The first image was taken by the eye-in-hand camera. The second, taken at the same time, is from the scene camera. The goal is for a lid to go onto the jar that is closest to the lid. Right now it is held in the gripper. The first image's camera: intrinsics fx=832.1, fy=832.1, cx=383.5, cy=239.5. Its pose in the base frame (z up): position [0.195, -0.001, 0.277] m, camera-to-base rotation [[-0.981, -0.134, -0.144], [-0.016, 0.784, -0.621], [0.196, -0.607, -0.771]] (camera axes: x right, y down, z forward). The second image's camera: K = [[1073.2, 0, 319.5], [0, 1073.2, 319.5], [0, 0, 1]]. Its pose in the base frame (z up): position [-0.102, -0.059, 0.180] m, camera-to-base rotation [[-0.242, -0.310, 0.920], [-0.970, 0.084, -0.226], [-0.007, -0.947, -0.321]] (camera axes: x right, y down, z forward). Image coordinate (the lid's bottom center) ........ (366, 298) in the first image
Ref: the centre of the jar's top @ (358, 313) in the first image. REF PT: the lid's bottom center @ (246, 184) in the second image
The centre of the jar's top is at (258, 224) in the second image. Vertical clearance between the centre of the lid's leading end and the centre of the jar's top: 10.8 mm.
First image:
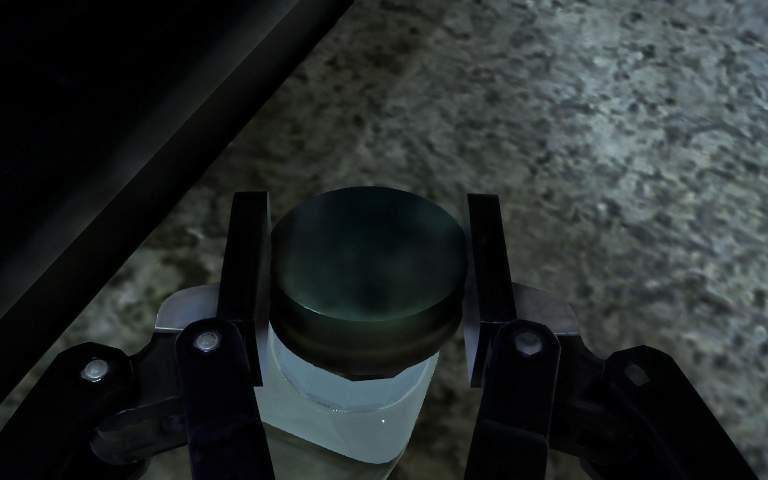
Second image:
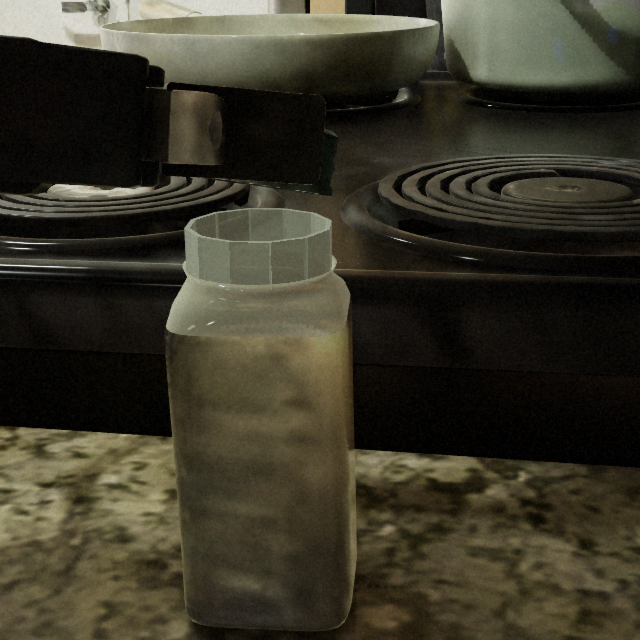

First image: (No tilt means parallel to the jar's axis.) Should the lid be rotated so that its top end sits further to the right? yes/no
yes

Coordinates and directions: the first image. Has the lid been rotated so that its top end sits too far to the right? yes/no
no

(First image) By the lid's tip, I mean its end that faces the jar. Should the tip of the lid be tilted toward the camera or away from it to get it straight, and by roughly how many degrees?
Away from the camera, 9.2°

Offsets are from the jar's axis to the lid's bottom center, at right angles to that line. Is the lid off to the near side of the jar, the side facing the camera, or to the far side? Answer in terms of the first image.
near

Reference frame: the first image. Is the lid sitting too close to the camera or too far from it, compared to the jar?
Too close
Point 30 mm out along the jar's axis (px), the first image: (383, 236)
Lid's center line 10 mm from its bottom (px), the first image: (366, 265)
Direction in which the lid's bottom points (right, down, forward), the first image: [-0.02, 0.76, 0.64]
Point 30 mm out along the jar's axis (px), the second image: (255, 109)
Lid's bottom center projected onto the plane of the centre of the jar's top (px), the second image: (247, 224)
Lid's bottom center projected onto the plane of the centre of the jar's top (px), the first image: (357, 324)

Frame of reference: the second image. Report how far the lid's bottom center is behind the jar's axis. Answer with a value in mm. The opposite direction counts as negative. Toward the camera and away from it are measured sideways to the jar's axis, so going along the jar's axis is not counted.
0
